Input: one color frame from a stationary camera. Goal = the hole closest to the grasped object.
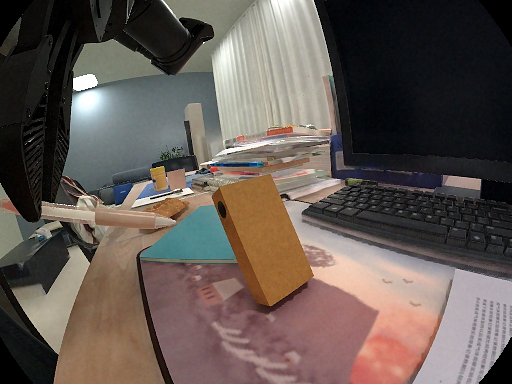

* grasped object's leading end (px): (175, 221)
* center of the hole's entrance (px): (221, 209)
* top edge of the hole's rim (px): (219, 202)
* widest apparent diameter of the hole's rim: 16 px
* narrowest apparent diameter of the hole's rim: 6 px
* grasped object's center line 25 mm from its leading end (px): (136, 219)
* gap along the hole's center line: 35.2 mm
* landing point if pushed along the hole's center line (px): (223, 206)
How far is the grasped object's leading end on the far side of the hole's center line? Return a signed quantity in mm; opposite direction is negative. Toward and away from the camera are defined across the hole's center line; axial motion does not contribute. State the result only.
-5.2
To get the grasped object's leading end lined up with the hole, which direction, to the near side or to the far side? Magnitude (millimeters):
5.2 mm to the far side
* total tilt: 19.2°
